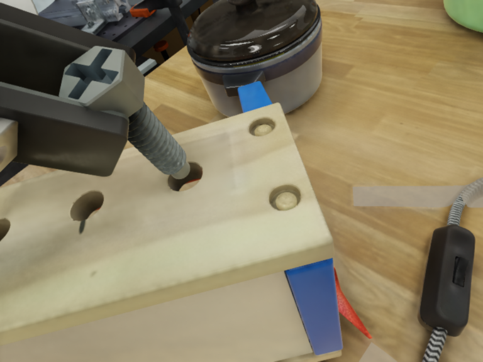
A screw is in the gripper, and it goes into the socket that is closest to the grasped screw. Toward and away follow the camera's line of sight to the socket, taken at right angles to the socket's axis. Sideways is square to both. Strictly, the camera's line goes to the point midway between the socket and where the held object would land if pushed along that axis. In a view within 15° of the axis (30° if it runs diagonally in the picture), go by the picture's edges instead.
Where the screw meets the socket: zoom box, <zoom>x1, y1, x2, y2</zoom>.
<zoom>60, 50, 240, 230</zoom>
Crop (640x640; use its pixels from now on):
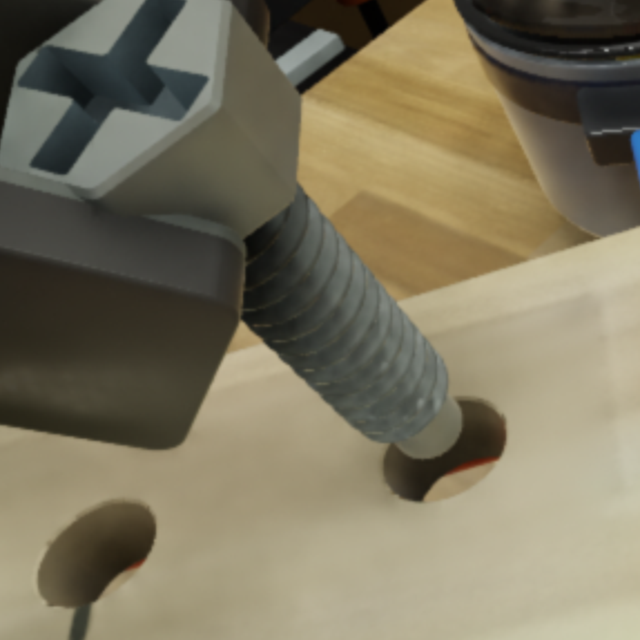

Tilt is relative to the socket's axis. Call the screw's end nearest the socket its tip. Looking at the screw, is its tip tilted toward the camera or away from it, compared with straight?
away

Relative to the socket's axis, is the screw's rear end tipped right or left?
left

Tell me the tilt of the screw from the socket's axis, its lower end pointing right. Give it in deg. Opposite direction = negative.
7.9

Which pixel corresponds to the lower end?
(431, 429)

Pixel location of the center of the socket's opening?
(443, 447)

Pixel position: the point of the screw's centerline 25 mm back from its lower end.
(309, 297)

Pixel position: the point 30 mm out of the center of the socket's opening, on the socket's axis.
(318, 229)

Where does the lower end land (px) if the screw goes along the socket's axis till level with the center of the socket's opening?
(444, 451)

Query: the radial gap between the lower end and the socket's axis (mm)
0.5
